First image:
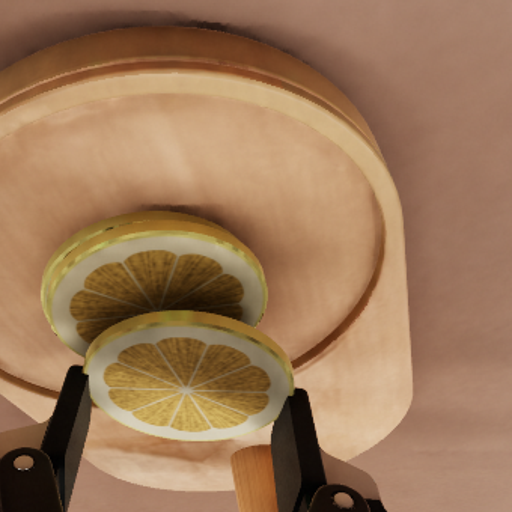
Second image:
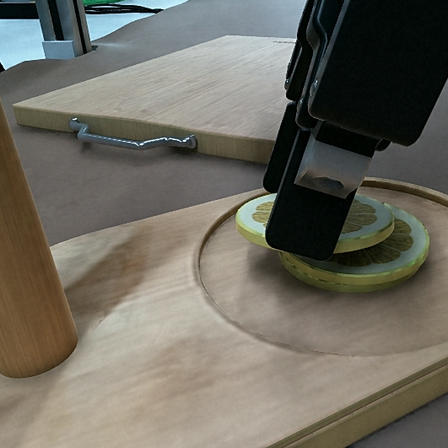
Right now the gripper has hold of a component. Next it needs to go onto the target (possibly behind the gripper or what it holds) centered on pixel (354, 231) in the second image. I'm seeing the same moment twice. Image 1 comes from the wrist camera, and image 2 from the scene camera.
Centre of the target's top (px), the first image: (158, 313)
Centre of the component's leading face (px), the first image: (187, 378)
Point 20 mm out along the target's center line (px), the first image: (163, 377)
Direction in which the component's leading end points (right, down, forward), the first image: [0.10, -0.81, 0.58]
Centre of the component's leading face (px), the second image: (314, 222)
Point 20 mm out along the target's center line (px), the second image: (355, 186)
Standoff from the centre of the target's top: 10 mm
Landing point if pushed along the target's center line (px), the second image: (314, 245)
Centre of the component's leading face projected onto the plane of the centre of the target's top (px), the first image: (183, 348)
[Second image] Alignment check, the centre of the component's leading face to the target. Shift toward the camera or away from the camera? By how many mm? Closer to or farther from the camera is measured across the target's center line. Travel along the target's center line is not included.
11 mm away
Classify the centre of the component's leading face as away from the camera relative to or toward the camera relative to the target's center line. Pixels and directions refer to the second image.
Toward
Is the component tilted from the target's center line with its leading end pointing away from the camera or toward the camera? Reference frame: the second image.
Toward
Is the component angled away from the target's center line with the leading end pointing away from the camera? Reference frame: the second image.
No
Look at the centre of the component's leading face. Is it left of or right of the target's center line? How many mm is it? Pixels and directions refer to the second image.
15 mm left
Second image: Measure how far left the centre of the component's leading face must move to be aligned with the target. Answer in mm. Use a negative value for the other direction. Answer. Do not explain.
-15
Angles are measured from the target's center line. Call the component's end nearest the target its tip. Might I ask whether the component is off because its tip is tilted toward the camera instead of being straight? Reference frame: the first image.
No
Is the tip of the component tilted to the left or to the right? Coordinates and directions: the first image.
The tip is tilted to the right.
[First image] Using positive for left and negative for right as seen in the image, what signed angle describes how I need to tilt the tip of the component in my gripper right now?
9.5°
